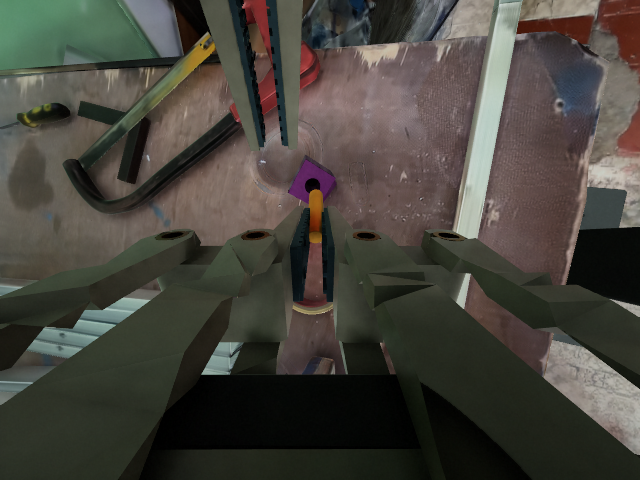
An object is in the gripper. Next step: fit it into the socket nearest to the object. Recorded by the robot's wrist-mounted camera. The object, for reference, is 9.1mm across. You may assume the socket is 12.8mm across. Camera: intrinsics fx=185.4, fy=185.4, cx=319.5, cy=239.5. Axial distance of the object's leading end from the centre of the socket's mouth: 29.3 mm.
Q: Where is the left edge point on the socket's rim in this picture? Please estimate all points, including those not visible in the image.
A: [304, 186]

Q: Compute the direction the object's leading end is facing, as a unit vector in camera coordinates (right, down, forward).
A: [-0.01, -0.70, 0.71]

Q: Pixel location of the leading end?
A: [316, 193]

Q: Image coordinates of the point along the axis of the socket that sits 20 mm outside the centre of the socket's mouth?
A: [313, 192]

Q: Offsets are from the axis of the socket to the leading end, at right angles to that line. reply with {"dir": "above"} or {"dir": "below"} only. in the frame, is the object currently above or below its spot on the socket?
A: {"dir": "above"}

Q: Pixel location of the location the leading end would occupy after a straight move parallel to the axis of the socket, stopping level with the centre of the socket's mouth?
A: [314, 183]

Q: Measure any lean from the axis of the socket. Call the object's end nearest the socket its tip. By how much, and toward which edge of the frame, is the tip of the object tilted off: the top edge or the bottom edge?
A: 15° toward the top edge

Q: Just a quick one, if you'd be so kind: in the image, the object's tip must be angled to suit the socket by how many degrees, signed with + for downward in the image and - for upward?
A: +15°

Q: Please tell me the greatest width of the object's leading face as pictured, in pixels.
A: 12 px

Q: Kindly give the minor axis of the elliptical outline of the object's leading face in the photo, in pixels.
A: 10 px

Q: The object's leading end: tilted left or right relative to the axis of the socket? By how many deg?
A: Right, 4°

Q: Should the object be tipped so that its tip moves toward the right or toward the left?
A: Its tip should move toward the left.

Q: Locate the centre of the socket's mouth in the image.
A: [312, 186]

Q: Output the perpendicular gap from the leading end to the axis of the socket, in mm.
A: 2.3 mm
